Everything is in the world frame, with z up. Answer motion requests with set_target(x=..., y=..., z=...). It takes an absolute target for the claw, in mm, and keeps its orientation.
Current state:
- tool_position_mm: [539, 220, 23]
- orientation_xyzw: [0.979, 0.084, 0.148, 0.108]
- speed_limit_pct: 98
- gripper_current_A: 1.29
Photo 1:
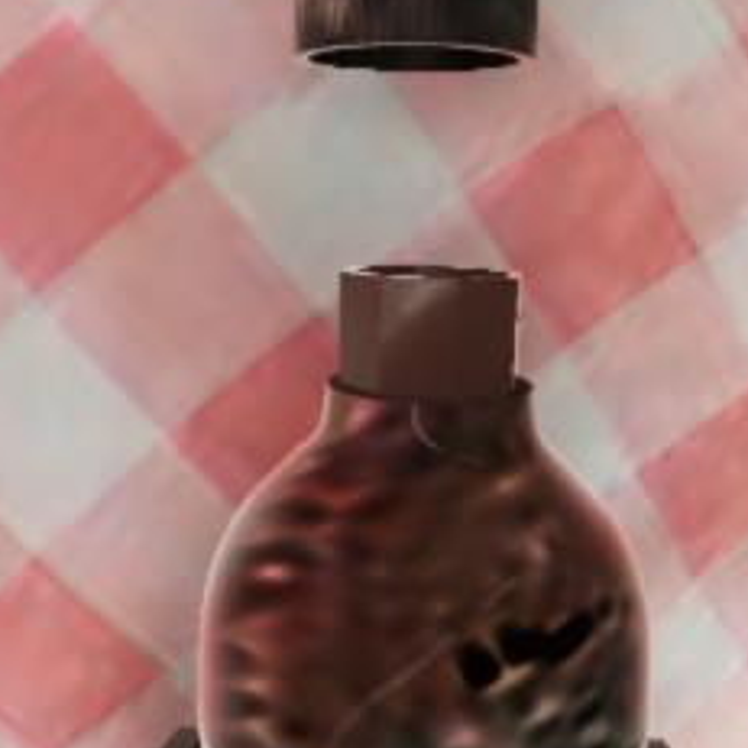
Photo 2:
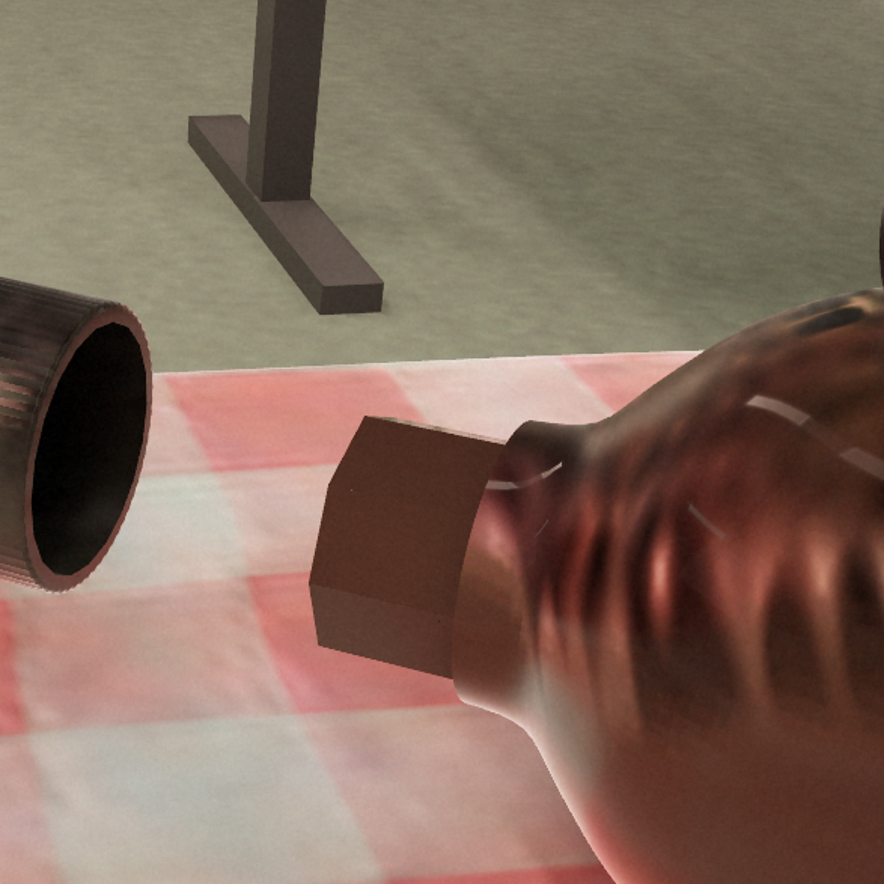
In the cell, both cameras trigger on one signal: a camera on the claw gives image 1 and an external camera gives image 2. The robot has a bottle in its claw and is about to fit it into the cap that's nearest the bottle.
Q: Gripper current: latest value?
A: 1.29 A
